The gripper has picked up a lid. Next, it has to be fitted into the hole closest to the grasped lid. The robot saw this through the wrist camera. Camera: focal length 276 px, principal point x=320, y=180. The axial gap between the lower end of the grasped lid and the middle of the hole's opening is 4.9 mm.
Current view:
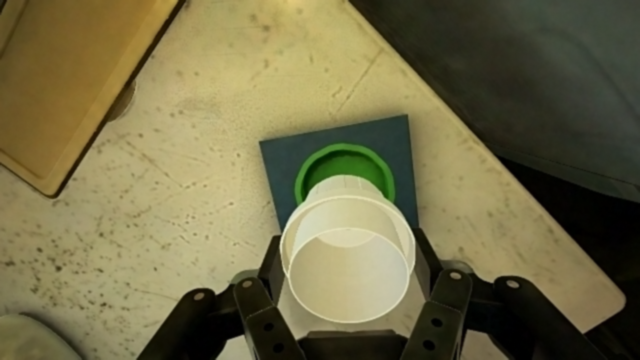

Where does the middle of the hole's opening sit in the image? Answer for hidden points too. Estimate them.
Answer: x=344, y=193
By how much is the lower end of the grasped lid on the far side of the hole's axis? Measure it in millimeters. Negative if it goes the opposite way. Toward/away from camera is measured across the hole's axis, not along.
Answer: +12.7
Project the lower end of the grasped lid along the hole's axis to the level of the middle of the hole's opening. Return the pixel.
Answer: x=344, y=210
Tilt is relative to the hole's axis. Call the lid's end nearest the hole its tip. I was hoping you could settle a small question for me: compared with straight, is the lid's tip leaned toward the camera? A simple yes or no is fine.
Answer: Yes
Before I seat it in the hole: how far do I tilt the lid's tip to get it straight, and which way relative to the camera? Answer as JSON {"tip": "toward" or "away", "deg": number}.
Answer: {"tip": "away", "deg": 6.5}
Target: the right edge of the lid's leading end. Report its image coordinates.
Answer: x=387, y=211
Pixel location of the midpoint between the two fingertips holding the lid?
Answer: x=345, y=237
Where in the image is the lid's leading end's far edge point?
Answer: x=345, y=247
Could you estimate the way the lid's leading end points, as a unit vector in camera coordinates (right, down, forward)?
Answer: [0.06, -0.38, 0.92]
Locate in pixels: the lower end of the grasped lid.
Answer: x=344, y=212
